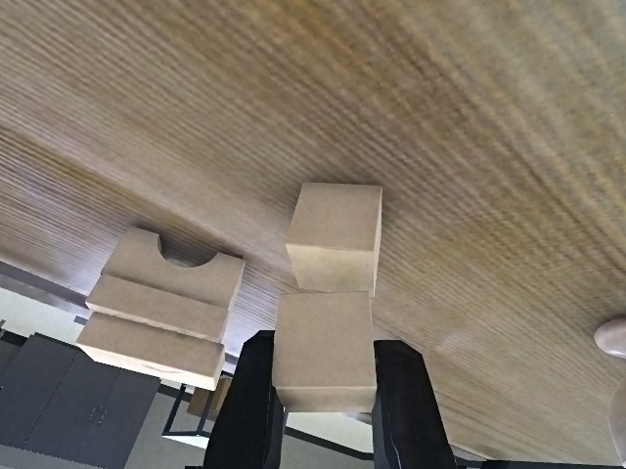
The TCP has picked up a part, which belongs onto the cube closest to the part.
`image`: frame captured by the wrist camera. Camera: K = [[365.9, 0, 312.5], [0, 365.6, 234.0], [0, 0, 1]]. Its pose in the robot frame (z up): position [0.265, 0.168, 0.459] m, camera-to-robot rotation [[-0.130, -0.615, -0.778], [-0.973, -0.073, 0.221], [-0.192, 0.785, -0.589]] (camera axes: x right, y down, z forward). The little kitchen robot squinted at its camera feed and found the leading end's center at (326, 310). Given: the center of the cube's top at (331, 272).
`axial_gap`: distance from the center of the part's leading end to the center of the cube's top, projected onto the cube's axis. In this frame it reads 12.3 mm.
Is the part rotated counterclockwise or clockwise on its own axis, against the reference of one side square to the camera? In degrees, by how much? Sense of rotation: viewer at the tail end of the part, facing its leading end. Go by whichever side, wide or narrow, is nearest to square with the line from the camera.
5° counterclockwise
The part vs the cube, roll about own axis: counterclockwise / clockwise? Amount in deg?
1° clockwise
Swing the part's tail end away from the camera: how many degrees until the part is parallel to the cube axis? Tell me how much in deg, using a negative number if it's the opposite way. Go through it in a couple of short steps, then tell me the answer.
Leading end at (326, 310)
20 mm back along its center line: (326, 369)
If it were straight, that would be at (315, 368)
The difference has a component of 0.3 px toward the camera
At about 0.97 px/mm, that's 0.3 / 0.97 = 0.3 mm
Its tail end leans asin(0.3 / 20) = 1° that way, so its leading end points away from the camera
So: 1
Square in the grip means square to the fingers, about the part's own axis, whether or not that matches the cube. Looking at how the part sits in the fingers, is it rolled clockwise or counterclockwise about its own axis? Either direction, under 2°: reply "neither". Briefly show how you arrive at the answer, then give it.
Across its leading end, its midline runs from (285, 311) to (369, 309)
Square in the fingers, that would run from (285, 309) to (368, 311)
So it's rolled about 5° counterclockwise
So: Counterclockwise
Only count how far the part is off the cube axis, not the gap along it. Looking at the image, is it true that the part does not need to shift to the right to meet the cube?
Yes
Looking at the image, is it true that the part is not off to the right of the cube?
No
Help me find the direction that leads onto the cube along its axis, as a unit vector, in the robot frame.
[0.00, 0.00, -1.00]
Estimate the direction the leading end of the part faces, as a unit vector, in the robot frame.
[0.02, 0.17, -0.99]
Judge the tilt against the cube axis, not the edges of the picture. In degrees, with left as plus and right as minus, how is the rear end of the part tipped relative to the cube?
-10°
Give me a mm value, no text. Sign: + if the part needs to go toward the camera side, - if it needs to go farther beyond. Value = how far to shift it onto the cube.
4.9
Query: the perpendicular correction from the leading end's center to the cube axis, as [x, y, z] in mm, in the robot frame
[5.0, -0.2, 0.0]
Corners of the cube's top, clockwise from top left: (283, 244), (374, 251), (374, 297), (298, 289)
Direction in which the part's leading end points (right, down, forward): [0.03, -0.80, 0.60]
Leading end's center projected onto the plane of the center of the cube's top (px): (332, 279)
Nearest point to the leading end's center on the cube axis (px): (325, 303)
